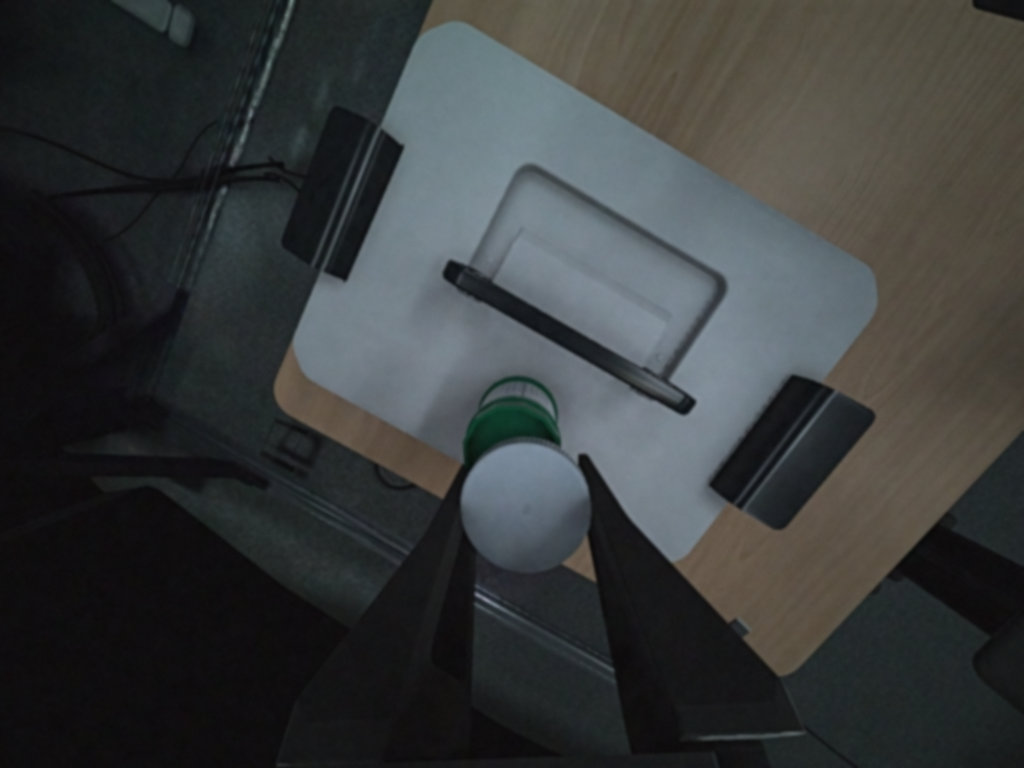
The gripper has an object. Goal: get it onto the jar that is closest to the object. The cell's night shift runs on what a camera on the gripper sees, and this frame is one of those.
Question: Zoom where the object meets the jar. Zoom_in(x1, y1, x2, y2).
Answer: zoom_in(390, 290, 700, 600)
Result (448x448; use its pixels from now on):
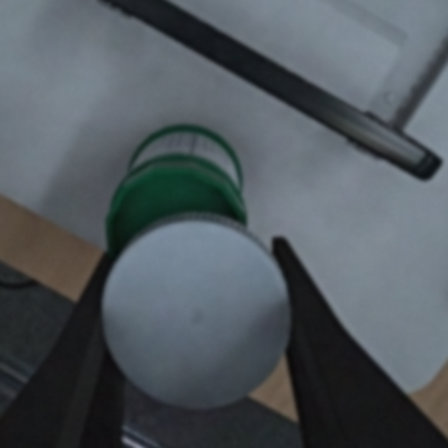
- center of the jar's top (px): (175, 236)
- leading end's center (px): (196, 300)
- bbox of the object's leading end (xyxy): [109, 212, 286, 388]
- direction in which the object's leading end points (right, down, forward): [0.08, -0.01, 1.00]
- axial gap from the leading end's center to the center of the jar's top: 8.5 mm
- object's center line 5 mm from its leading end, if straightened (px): (196, 312)
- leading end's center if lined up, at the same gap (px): (173, 250)

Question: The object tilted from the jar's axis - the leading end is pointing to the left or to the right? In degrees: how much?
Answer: right, 2 deg

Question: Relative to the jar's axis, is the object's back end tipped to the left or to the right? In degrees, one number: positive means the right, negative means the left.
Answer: -2

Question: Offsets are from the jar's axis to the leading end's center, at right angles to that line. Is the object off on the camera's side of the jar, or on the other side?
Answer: the other side

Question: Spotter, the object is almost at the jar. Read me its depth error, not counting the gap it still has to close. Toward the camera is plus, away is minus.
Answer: -11.6 mm

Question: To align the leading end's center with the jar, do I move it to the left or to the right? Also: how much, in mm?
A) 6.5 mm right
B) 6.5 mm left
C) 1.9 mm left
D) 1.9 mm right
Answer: B

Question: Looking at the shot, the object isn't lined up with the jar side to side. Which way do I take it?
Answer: Left

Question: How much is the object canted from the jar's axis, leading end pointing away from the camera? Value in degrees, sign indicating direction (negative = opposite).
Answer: 10

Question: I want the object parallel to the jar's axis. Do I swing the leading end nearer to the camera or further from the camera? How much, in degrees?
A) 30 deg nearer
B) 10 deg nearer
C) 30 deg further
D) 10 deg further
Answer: B
